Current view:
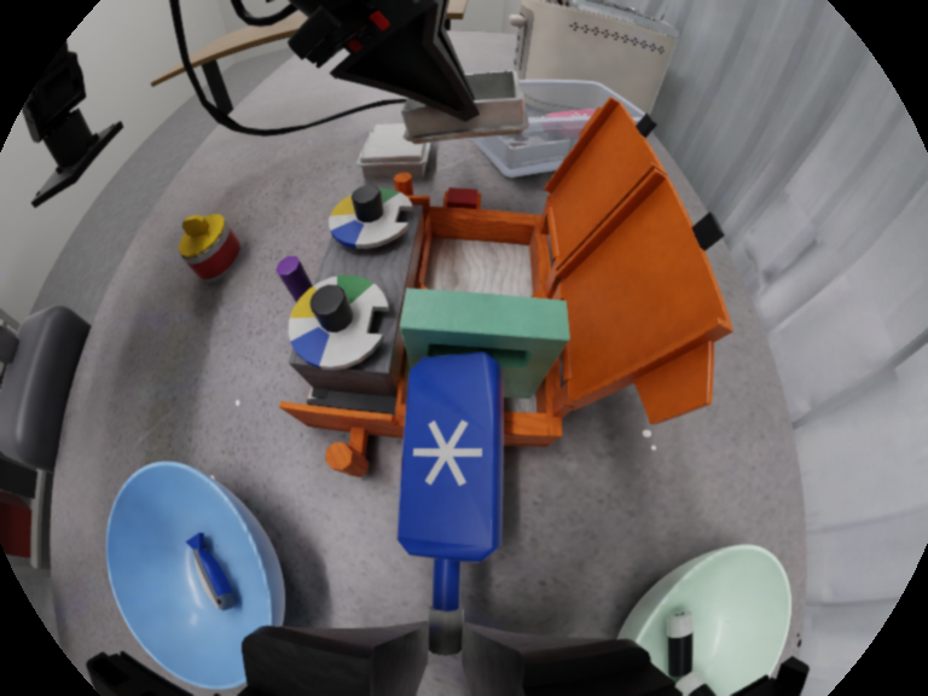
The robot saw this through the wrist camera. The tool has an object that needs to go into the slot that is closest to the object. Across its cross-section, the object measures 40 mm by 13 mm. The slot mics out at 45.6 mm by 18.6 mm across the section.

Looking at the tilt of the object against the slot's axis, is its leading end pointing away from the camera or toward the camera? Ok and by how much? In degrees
Toward, 1°

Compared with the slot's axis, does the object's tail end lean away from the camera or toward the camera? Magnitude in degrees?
Away, 1°

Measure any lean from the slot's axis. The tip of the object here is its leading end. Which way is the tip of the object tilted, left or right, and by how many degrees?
Left, 2 degrees

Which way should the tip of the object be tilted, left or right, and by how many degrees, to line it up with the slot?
Right, 2 degrees

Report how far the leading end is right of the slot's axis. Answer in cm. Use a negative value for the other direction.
-0.95

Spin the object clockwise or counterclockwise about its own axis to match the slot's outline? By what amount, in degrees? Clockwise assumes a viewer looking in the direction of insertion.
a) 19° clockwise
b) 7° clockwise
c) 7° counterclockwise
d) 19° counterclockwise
a

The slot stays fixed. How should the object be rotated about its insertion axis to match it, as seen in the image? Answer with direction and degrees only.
clockwise 19 degrees

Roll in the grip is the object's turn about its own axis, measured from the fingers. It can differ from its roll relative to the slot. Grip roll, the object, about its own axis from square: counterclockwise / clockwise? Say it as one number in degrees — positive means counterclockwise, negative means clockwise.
19

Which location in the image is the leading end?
[456, 358]

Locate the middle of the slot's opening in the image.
[477, 356]

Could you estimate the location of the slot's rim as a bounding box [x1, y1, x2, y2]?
[424, 343, 533, 368]

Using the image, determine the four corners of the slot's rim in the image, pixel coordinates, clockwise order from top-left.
[424, 343], [533, 351], [525, 368], [427, 361]

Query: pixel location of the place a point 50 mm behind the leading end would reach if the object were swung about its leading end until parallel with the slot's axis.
[447, 473]

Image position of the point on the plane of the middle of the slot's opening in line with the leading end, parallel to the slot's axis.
[456, 355]
